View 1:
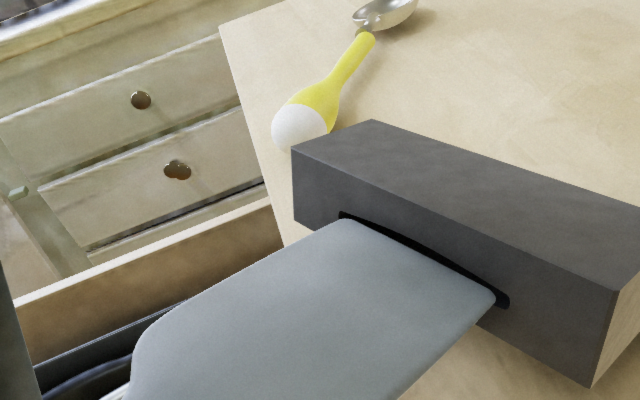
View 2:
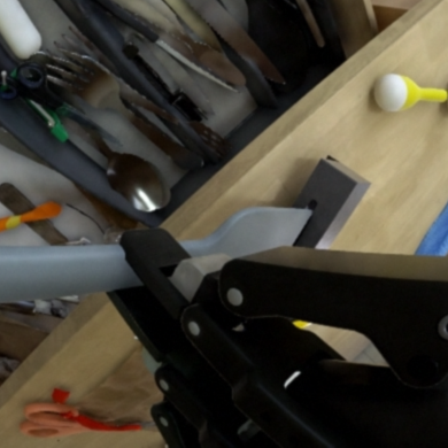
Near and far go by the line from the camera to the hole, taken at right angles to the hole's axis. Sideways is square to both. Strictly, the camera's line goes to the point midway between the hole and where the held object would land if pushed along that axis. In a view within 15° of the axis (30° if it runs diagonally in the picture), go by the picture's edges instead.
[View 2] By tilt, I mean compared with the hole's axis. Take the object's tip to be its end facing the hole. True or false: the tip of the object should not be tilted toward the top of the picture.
False
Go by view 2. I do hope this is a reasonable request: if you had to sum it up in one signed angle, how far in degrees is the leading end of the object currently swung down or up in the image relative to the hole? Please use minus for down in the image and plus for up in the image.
-4°
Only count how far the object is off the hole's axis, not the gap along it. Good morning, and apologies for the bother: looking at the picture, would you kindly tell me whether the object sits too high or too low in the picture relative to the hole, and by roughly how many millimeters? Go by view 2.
Too low, by 3 mm
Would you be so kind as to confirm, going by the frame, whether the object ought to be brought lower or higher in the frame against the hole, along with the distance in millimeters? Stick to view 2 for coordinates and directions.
Higher, 3 mm
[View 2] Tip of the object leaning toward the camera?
Yes
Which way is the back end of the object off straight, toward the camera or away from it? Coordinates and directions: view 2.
Away from the camera, by 4°.
